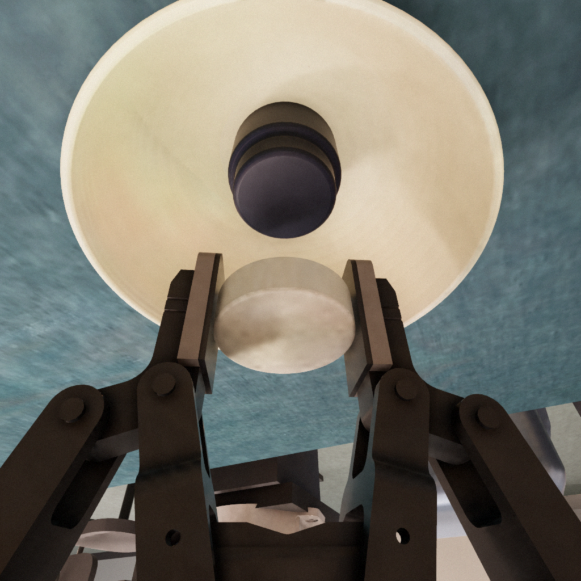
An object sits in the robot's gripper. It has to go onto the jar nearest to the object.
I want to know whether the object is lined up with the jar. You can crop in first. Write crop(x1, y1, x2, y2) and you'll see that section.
crop(120, 110, 440, 430)
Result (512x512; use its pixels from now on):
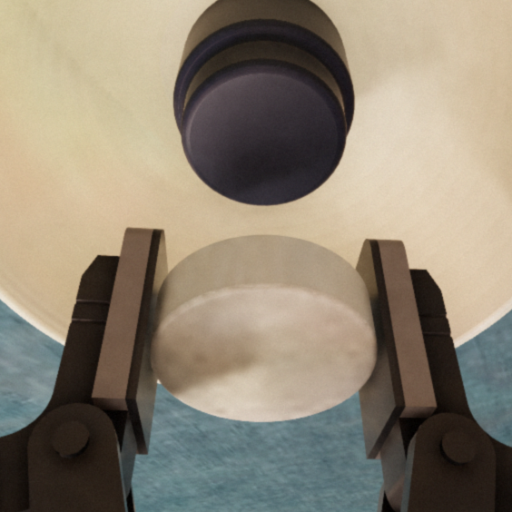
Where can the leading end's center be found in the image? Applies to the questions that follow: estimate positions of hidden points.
(263, 311)
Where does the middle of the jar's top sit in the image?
(263, 144)
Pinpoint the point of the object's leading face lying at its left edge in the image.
(157, 311)
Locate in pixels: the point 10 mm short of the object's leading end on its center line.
(264, 353)
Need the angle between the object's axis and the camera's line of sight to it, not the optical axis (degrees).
49°
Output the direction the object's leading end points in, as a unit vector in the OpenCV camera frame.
[-0.02, -0.73, 0.68]
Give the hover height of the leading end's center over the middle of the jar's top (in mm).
31 mm
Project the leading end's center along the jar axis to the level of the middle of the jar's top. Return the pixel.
(263, 207)
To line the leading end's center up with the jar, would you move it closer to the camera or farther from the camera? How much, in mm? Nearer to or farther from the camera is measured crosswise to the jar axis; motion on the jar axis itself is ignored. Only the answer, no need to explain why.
closer, 17 mm
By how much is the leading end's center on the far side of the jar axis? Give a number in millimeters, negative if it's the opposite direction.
17
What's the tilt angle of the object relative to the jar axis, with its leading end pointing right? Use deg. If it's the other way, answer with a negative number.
-1
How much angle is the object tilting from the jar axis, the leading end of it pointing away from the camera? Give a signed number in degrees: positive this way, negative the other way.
-1
